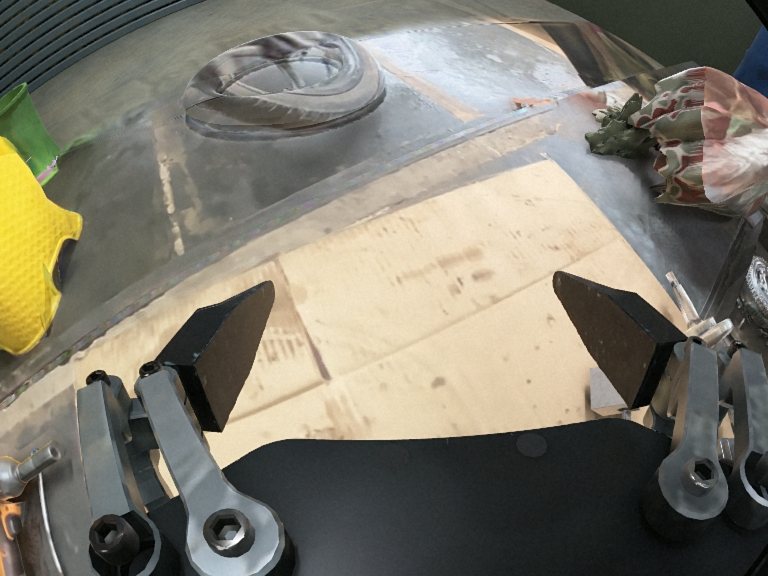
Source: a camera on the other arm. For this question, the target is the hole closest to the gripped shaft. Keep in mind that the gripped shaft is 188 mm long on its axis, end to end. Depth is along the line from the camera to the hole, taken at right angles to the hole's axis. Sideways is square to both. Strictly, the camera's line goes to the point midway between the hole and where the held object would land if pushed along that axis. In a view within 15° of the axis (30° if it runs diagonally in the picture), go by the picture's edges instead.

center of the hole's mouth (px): [625, 409]
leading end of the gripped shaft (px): [626, 411]
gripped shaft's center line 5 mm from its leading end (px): [626, 416]
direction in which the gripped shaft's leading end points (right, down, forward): [0.18, -0.85, 0.50]
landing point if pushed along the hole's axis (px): [626, 409]
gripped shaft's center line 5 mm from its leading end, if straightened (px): [626, 416]
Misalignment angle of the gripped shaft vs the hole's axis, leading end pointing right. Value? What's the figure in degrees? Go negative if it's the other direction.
0
